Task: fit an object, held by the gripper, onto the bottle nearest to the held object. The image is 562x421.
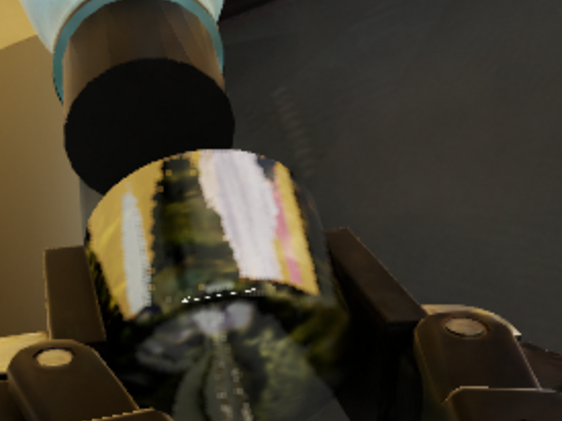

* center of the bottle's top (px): [149, 135]
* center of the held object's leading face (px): [199, 236]
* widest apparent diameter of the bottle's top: 172 px
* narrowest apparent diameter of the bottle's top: 146 px
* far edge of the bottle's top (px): [163, 204]
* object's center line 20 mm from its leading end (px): [217, 328]
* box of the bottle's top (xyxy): [63, 58, 235, 205]
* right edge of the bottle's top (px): [235, 118]
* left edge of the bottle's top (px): [65, 152]
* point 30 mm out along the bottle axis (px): [164, 225]
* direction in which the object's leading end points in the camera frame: [-0.04, -0.72, 0.69]
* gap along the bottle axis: 35.2 mm
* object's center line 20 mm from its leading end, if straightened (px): [216, 314]
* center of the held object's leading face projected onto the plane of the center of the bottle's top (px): [176, 129]
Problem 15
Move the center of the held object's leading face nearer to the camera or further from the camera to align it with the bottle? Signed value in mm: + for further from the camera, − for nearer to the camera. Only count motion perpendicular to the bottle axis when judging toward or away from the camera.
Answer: 0.2
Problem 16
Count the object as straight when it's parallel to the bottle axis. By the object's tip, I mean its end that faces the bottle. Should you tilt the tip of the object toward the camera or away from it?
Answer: away
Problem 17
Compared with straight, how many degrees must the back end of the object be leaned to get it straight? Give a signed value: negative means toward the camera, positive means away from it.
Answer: -9°
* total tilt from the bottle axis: 9°
